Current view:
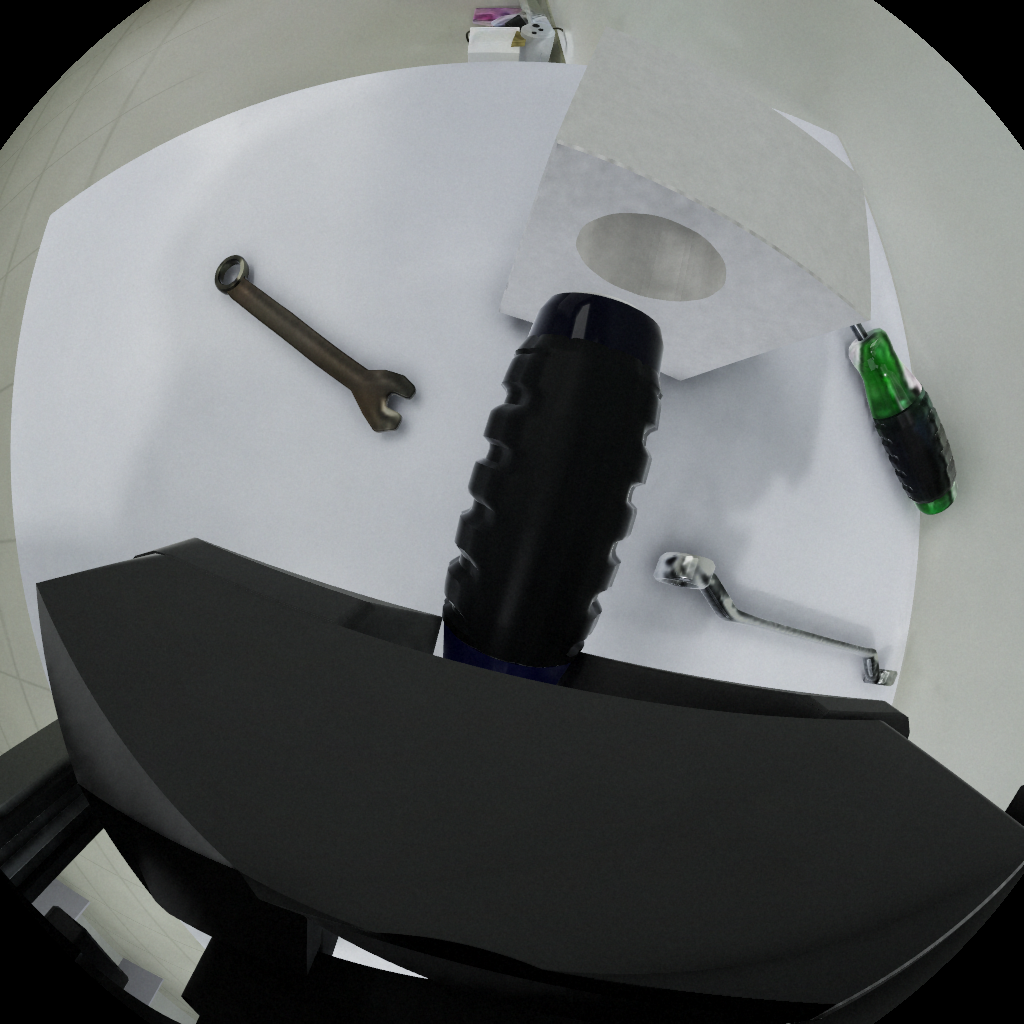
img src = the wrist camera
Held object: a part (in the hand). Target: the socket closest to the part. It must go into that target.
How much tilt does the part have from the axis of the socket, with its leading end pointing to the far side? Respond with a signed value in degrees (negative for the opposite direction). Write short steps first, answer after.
If it were straight, the part would be seen about 64° from end-on
It's seen about 69° from end-on
Its tail end leans 69 - 64 = 5° to the far side, so its leading end points to the near side
Final answer: -5

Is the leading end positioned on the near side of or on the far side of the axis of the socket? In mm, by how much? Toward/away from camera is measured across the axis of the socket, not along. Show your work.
Leading end at (607, 307), socket at (650, 262)
Gap along the axis ≈ 22.0 mm
Pushed straight in, it lands at (627, 229)
Its miss has a component of 25.0 px to the near side
Scale that way ≈ 2.21 px/mm
Offset = 25.0 / 2.21 = 11.3 mm
Final answer: 11.3 mm to the near side
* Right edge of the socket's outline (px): (723, 286)
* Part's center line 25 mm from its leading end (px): (576, 416)
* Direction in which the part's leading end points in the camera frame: [0.28, -0.95, -0.15]
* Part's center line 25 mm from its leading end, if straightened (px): (577, 414)
